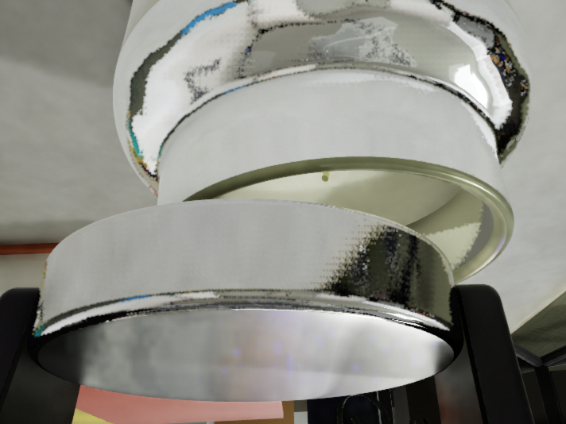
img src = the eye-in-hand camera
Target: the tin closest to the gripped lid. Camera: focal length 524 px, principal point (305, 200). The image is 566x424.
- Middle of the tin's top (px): (333, 260)
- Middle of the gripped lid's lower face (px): (254, 293)
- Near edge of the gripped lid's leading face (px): (231, 197)
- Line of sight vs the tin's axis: 67°
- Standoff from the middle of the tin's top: 5.8 mm
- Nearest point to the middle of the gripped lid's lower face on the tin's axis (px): (335, 292)
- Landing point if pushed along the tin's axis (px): (254, 260)
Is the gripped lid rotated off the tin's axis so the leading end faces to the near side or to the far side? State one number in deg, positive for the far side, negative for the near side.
0
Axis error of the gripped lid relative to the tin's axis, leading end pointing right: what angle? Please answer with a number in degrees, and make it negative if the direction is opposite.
1
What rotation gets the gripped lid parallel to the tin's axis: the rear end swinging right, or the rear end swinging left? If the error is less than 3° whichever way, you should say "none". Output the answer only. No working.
none
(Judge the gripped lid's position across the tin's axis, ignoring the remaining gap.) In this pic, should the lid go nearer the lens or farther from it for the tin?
Farther
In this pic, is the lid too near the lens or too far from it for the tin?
Too near
